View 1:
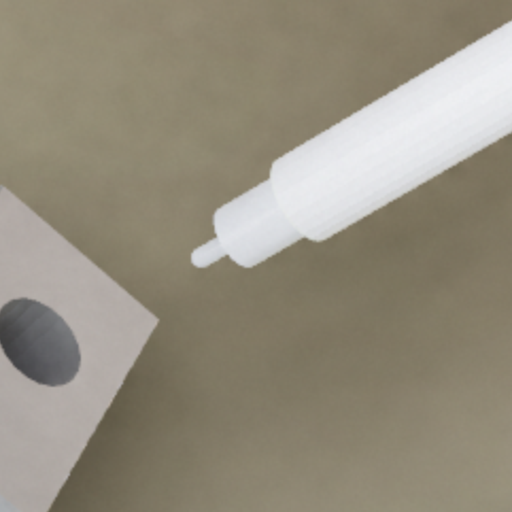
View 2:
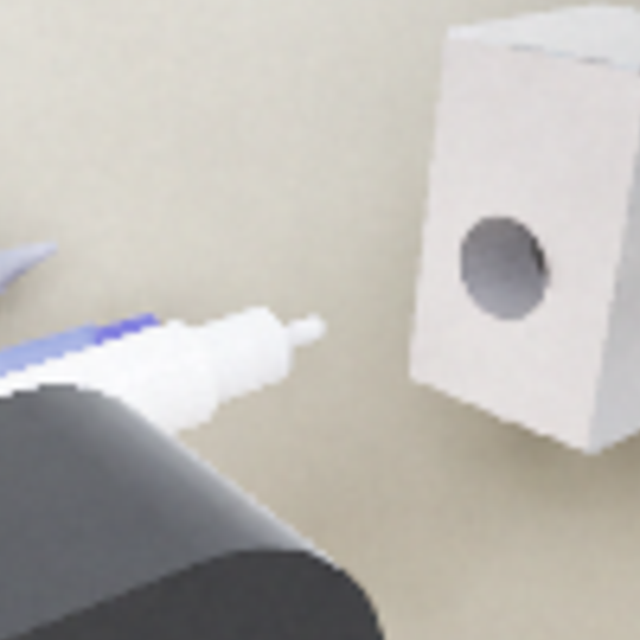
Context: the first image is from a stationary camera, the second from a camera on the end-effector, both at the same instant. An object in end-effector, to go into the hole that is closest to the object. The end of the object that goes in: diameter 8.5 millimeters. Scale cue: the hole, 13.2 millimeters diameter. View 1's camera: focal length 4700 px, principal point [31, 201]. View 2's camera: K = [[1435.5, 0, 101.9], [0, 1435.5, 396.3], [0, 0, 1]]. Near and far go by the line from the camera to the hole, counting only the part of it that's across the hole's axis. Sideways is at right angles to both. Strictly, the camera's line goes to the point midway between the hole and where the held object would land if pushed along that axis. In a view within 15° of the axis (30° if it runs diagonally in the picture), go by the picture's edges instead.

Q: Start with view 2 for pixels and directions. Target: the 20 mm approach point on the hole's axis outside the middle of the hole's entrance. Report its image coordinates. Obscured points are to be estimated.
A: [393, 304]
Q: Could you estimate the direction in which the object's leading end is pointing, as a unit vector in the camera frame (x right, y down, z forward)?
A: [0.88, -0.30, 0.35]
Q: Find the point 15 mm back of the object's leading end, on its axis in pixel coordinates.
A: [211, 363]
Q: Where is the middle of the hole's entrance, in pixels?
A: [502, 268]
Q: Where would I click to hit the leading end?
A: [321, 326]
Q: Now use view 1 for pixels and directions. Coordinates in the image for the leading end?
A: [193, 262]
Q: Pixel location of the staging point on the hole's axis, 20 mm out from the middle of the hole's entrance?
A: [125, 264]
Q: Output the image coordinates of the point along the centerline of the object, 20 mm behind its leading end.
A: [313, 192]
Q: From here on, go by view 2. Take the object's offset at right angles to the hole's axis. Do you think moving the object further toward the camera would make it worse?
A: No
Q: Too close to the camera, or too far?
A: Too far.
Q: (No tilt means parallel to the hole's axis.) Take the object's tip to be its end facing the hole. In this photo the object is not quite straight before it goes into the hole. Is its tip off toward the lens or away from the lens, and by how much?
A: Toward the lens, 14°
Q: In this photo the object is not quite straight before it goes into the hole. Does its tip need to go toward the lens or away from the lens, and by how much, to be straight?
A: Away from the lens, 14°
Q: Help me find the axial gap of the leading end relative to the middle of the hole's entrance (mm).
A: 24.8
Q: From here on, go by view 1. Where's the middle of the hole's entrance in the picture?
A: [38, 342]
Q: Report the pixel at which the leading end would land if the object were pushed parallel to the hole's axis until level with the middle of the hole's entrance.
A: [85, 357]
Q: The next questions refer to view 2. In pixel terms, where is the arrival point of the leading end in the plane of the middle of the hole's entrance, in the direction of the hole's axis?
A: [457, 281]
